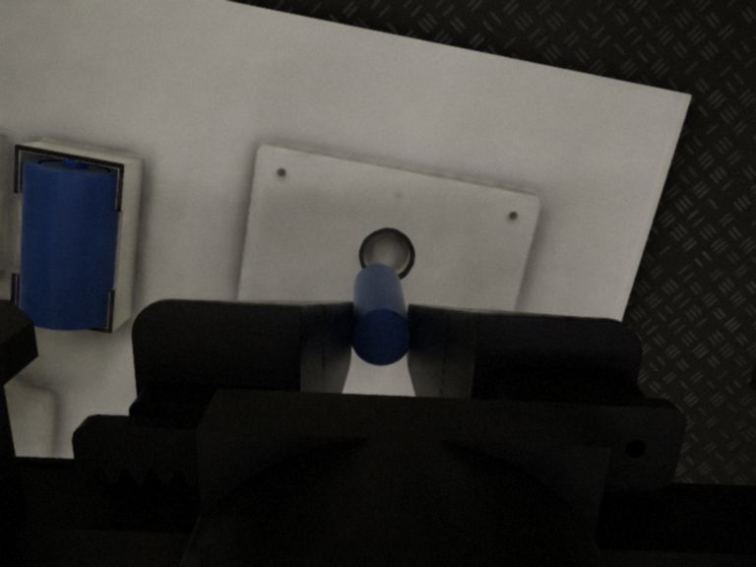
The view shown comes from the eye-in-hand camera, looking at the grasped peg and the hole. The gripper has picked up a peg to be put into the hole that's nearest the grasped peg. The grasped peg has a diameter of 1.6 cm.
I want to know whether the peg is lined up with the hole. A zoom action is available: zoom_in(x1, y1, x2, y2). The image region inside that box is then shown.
zoom_in(310, 210, 460, 360)
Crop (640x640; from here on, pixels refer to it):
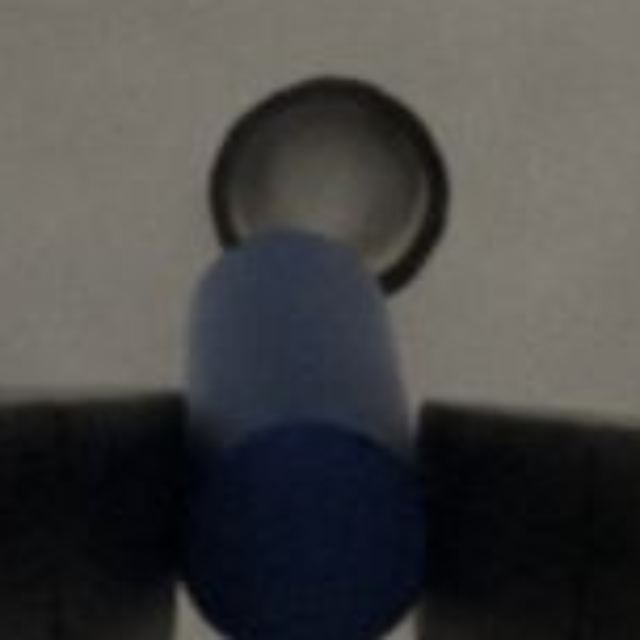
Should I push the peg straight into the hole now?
Not yet. Move the peg 4 mm right and 2 mm up in the image. Then guide it straight in.
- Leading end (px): (288, 327)
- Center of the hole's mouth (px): (328, 195)
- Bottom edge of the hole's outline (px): (328, 291)
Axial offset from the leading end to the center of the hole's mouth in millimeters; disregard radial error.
Unclear from nearly end-on: probably 30 to 56 mm. A side view would help.
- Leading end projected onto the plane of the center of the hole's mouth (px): (284, 219)
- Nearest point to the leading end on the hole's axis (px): (339, 300)
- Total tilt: 0.6 degrees
